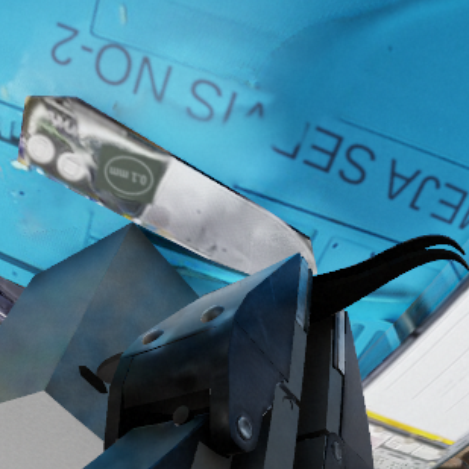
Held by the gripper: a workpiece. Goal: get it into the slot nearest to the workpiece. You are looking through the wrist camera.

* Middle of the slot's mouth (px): (93, 379)
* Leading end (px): (101, 376)
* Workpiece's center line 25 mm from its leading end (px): (166, 355)
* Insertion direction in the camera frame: [-0.77, 0.48, 0.42]
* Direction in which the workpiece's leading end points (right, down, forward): [-0.77, 0.47, 0.43]
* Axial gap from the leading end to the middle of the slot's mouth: 2.3 mm
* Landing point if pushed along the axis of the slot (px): (96, 377)

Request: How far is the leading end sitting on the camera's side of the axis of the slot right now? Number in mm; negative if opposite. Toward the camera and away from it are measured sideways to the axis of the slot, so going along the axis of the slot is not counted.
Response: -1.7

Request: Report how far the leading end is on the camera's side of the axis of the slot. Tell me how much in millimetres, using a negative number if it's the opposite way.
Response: -1.7

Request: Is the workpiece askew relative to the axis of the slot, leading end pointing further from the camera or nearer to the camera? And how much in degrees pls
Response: 0°

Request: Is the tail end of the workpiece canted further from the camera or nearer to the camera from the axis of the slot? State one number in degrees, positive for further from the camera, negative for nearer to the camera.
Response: 0
